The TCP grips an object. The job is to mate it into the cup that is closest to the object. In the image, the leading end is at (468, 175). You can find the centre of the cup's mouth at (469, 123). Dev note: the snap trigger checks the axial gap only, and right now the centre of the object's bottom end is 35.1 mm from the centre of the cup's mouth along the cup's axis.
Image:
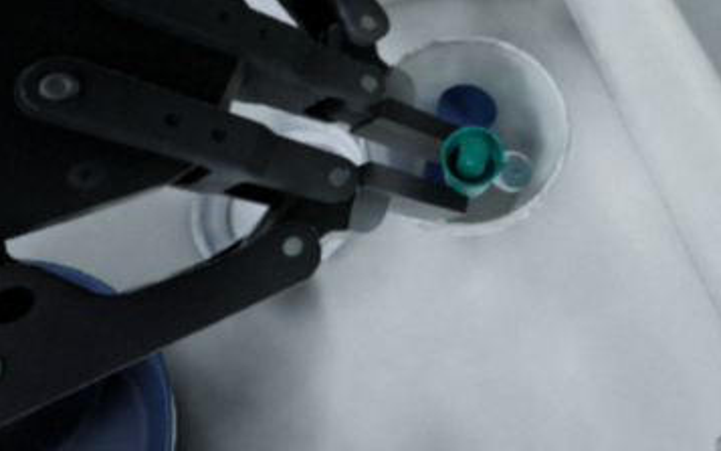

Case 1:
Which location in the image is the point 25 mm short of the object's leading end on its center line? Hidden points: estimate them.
(474, 153)
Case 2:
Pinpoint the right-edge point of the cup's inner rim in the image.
(564, 119)
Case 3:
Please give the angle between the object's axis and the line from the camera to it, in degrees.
15 deg
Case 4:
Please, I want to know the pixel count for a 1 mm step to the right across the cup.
2.3
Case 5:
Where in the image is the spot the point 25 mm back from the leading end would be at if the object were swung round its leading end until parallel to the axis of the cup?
(467, 154)
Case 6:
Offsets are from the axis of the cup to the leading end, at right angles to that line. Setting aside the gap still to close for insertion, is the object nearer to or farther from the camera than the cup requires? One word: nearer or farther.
nearer
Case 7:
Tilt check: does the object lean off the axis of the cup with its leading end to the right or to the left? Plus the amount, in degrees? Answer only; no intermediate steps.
Left, 5 deg
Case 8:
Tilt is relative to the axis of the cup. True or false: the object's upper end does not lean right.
false
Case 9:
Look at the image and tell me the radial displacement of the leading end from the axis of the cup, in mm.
31.4 mm
